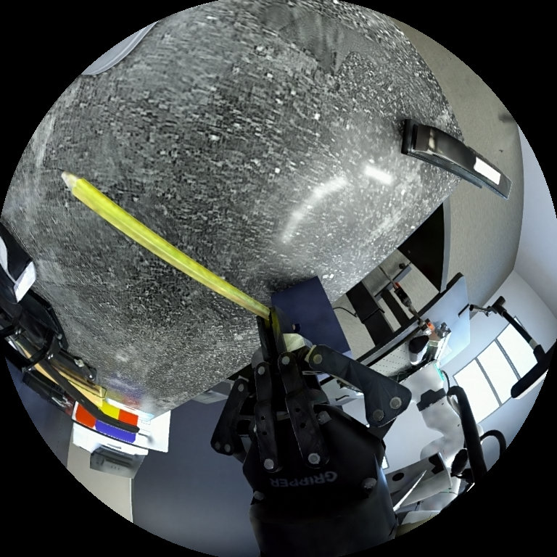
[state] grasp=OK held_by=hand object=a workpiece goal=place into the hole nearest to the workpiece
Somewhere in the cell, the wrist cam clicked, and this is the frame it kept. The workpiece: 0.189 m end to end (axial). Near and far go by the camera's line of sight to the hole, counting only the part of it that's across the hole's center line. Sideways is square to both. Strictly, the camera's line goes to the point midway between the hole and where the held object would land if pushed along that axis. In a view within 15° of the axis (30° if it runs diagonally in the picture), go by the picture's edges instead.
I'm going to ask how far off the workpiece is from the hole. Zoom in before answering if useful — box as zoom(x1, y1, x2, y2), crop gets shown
zoom(240, 290, 340, 390)
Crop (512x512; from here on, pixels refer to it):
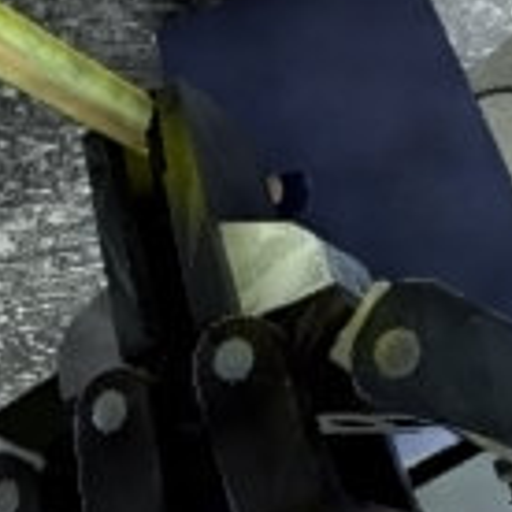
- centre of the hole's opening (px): (283, 193)
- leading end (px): (267, 193)
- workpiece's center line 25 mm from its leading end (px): (190, 150)
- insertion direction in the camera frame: [0.41, 0.68, 0.60]
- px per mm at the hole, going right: 5.7
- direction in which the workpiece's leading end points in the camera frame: [0.52, 0.45, 0.72]
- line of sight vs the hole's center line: 38°
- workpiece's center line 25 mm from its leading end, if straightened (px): (208, 110)
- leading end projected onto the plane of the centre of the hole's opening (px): (276, 205)
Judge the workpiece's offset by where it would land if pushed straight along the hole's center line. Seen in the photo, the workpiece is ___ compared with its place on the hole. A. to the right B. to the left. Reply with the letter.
B
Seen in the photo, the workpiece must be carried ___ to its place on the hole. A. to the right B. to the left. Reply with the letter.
A
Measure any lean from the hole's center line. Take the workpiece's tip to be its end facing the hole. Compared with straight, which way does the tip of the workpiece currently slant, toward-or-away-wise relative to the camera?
Away from the camera
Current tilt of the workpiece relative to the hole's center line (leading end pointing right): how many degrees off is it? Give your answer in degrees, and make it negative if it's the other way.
13
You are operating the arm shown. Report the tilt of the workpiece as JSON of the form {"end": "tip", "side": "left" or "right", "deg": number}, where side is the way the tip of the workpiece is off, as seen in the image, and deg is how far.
{"end": "tip", "side": "right", "deg": 13}
